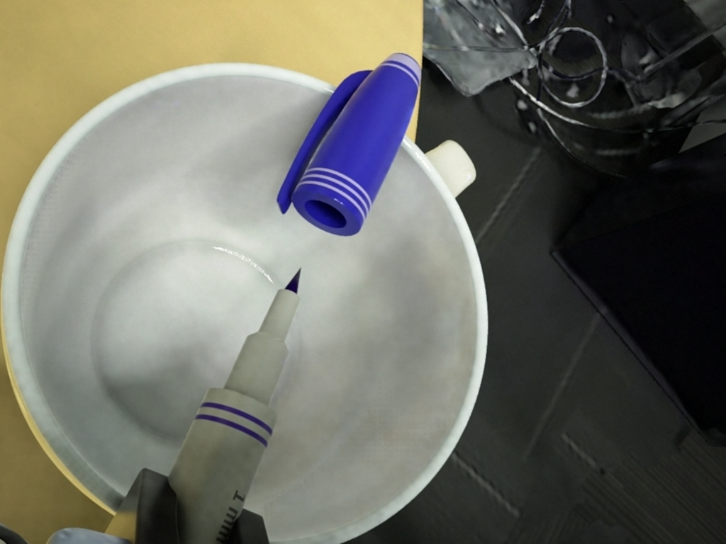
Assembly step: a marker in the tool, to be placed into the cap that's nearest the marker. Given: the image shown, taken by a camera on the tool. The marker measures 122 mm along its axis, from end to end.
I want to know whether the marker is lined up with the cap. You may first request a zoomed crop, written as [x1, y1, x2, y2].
[200, 160, 430, 390]
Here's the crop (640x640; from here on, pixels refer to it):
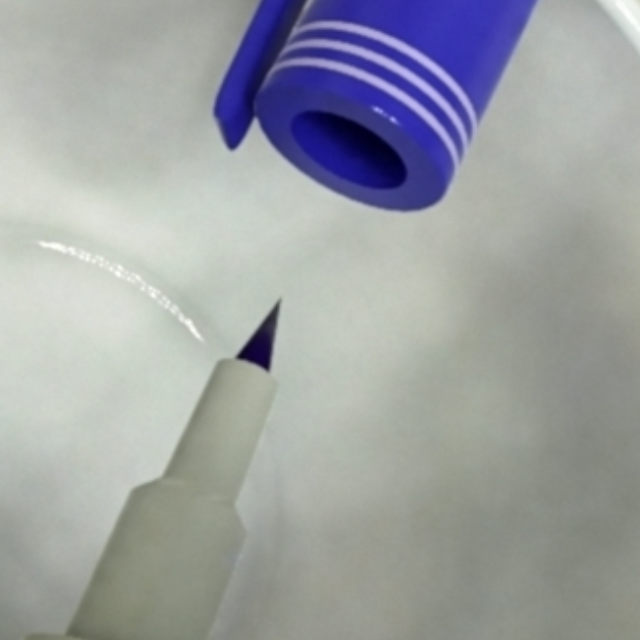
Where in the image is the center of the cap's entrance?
(348, 150)
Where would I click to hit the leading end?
(281, 296)
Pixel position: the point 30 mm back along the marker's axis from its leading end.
(144, 621)
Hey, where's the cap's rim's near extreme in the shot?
(362, 124)
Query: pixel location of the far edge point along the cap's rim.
(335, 175)
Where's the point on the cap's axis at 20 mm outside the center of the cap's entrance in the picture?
(245, 345)
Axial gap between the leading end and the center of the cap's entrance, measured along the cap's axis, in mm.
14.1 mm
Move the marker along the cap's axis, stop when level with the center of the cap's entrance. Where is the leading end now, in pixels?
(352, 161)
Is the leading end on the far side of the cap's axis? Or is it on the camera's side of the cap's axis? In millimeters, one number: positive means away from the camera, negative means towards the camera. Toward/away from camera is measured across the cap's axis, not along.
1.6
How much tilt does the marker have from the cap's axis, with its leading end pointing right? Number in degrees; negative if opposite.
-4.4
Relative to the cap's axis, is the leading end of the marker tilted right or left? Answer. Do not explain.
Left
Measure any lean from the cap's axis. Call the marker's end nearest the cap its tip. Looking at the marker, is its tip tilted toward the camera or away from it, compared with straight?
away
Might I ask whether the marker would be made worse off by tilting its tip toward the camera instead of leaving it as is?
No
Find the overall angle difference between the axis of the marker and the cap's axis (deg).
6.8 degrees
